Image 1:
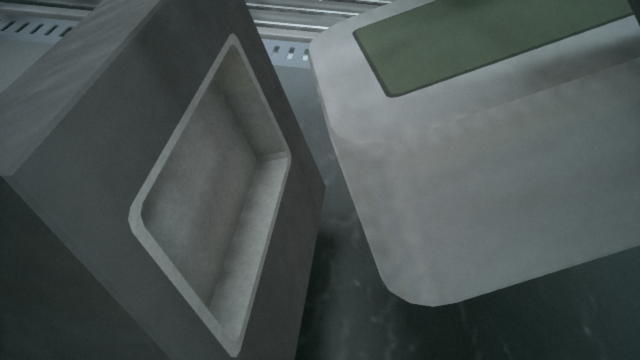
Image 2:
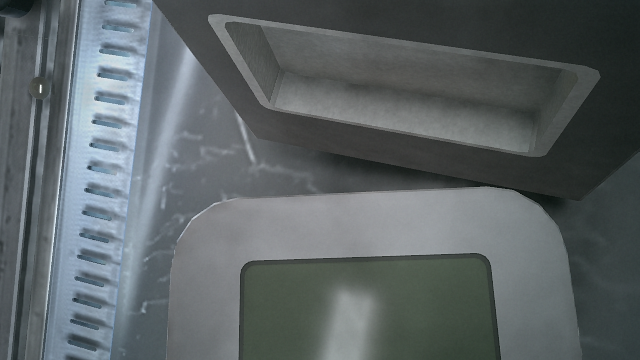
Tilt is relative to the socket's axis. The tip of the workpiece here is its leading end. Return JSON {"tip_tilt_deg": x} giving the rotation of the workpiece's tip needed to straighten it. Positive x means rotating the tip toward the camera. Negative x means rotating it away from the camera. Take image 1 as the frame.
{"tip_tilt_deg": -14}
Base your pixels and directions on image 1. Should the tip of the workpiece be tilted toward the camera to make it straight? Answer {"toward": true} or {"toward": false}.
{"toward": false}
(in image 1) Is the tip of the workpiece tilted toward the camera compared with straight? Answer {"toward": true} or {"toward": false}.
{"toward": true}
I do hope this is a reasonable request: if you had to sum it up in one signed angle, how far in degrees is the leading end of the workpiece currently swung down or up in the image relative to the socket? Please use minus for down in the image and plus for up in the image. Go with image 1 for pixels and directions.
-8°
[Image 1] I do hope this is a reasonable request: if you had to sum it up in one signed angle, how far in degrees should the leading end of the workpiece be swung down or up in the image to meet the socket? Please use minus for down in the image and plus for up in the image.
+8°
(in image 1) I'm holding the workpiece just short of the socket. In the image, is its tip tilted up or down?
Down
